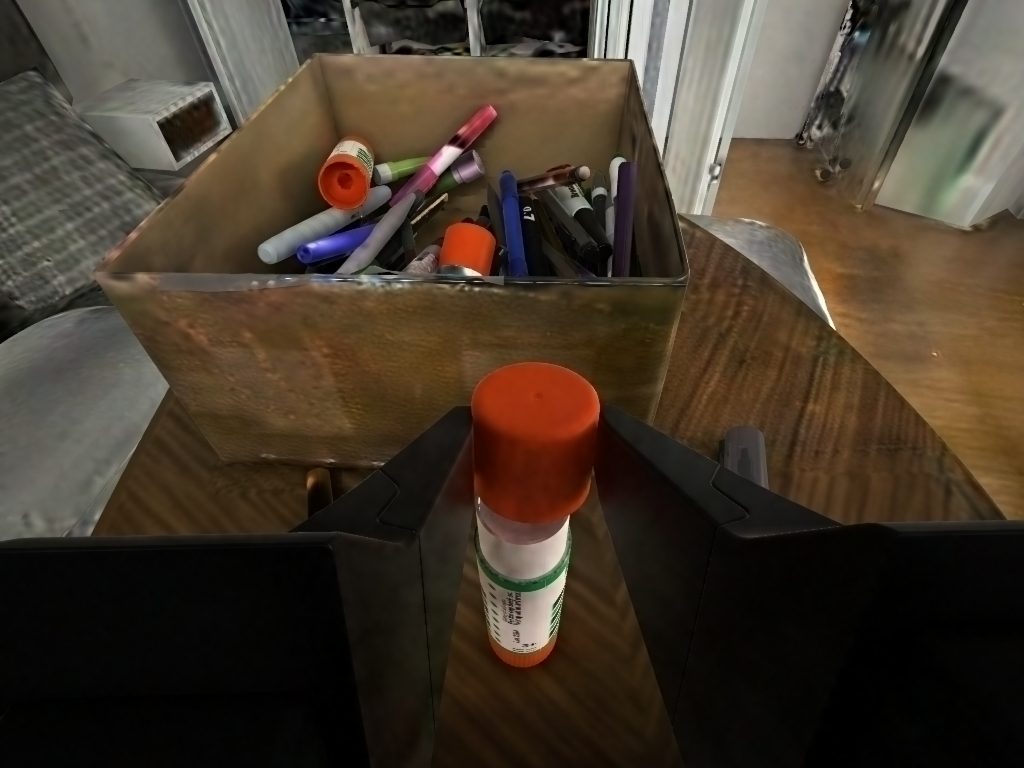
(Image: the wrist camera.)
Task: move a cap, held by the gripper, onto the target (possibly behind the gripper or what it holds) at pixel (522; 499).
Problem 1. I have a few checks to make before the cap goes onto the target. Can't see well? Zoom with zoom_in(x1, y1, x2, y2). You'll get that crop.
zoom_in(420, 330, 690, 600)
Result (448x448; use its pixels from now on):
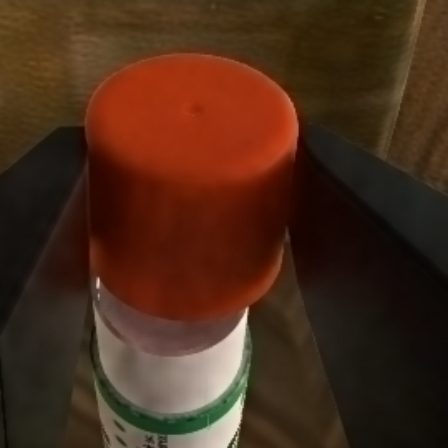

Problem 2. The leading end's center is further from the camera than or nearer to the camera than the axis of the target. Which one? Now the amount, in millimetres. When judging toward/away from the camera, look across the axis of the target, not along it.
0.4 mm nearer

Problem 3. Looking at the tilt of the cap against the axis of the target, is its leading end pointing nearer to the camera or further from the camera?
Nearer

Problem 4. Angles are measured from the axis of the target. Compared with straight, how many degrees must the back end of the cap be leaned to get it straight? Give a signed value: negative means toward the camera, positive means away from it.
-12°
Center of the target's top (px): (170, 281)
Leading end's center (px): (185, 245)
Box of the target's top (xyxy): [90, 214, 250, 357]
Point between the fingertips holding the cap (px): (184, 164)
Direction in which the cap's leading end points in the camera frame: [-0.01, 0.81, 0.59]
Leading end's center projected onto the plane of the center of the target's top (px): (184, 284)
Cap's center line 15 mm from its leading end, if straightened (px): (187, 179)
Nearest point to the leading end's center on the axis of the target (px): (170, 242)
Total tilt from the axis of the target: 12°
